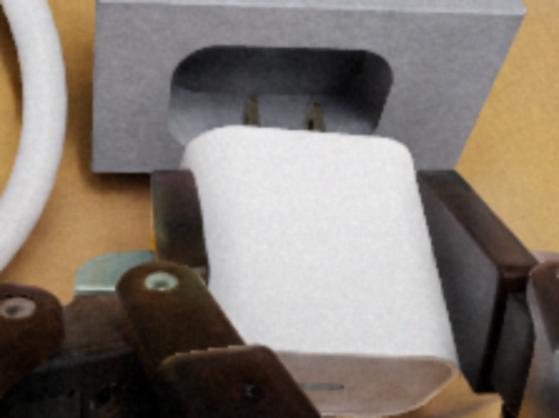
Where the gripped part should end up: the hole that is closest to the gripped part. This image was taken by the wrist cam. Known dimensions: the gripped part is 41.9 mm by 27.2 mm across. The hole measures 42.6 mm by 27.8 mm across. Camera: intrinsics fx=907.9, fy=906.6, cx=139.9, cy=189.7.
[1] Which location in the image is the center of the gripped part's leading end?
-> (280, 106)
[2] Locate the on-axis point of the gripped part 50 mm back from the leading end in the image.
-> (312, 342)
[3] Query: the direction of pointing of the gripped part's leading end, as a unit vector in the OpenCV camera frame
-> [-0.02, -0.83, 0.55]
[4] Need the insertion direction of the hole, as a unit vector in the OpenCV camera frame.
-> [-0.02, -0.75, 0.66]
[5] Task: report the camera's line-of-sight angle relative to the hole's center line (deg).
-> 44°
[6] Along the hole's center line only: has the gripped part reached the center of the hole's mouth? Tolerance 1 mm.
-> yes
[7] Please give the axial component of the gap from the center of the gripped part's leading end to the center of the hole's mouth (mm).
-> 0.4 mm
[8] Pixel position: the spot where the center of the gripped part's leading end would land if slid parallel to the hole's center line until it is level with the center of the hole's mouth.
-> (279, 104)
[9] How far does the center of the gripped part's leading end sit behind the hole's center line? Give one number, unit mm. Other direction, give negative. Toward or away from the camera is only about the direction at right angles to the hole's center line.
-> +0.6
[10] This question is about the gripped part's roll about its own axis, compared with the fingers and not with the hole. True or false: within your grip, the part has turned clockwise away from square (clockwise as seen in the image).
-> True
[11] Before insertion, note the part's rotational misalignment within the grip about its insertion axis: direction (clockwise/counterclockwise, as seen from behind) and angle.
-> Clockwise, 8°
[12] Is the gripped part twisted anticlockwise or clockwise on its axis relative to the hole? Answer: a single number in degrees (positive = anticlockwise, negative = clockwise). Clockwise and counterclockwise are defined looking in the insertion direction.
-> -6
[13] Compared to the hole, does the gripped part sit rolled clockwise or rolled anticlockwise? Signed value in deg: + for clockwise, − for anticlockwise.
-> +6
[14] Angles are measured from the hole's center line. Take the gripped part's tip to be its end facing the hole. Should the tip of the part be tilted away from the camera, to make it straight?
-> Yes
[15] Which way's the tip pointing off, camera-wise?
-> Toward the camera.
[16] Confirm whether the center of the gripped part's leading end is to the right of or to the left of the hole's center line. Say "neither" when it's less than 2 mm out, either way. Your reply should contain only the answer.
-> neither
